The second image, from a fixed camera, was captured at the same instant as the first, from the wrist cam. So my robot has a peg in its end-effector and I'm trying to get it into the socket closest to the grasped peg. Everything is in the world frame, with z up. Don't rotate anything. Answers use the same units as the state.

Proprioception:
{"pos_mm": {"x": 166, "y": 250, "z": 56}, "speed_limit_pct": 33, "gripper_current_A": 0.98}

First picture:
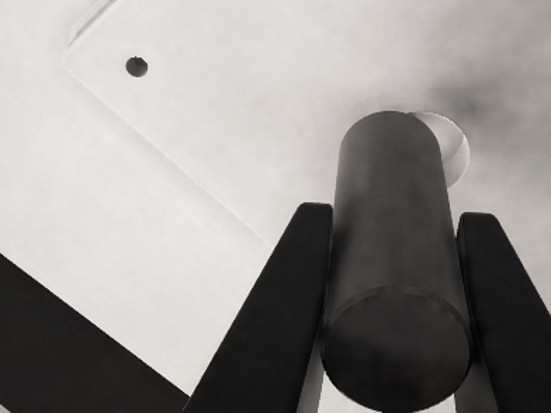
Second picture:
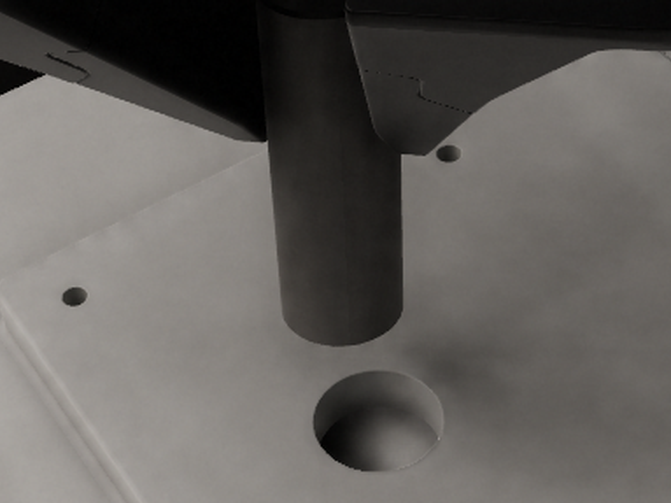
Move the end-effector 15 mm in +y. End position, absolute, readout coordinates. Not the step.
{"x": 166, "y": 265, "z": 56}
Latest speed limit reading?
33%
